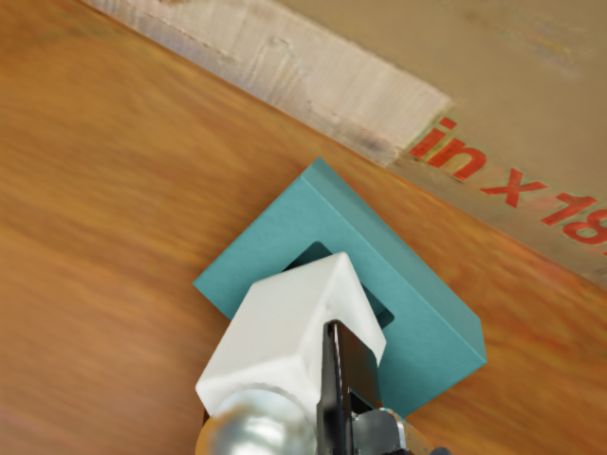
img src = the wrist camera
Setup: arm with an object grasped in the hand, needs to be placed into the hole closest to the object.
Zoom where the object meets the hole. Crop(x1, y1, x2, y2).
crop(120, 95, 480, 455)
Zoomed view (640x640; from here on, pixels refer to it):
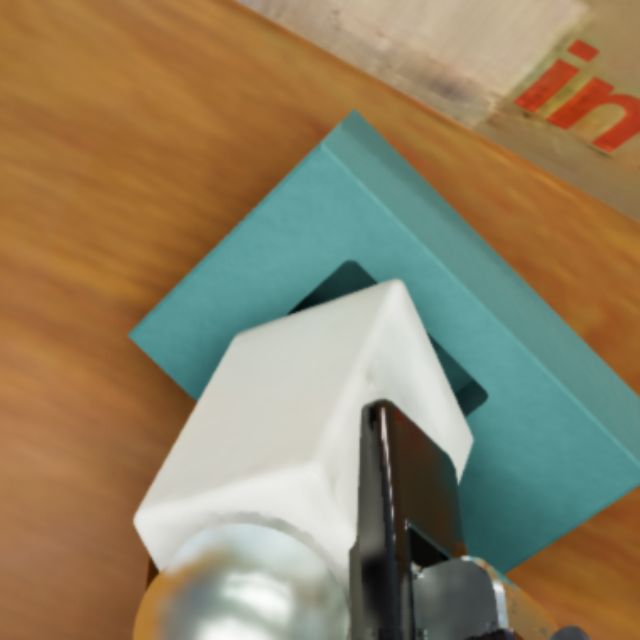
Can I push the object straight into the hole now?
Not yet. Twist the object 21 degrees counterclockwise, as seen from its rear end. Then slide it straight in.
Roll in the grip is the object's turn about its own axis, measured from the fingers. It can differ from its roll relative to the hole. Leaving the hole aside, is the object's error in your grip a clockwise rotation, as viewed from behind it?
Yes
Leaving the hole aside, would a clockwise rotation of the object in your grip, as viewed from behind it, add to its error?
Yes
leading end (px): (353, 386)
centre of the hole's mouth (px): (352, 384)
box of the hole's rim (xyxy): [221, 256, 492, 501]
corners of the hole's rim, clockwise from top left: (221, 373), (350, 256), (492, 396), (354, 501)
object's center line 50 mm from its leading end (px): (280, 550)
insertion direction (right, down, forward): [0.22, -0.32, 0.92]
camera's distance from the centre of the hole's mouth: 18.1 cm
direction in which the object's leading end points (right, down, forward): [0.23, -0.31, 0.92]
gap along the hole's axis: 1 mm
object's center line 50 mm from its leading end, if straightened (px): (282, 555)
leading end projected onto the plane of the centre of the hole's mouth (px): (354, 384)
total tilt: 1 degree
